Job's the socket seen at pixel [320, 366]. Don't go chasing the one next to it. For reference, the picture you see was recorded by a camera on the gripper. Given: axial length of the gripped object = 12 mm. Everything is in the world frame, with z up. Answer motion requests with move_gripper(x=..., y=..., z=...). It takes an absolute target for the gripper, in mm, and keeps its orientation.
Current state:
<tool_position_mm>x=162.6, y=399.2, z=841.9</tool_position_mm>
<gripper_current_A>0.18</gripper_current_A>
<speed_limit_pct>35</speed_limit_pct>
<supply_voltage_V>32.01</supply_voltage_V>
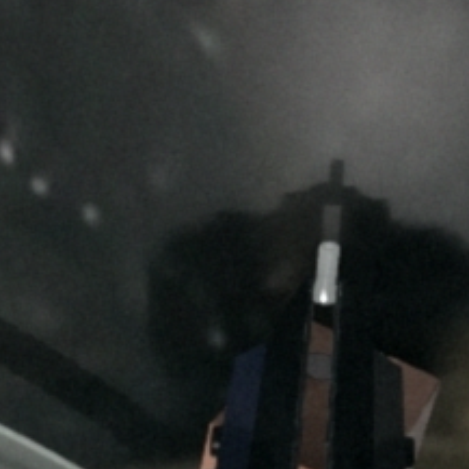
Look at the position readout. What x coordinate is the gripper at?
162.6
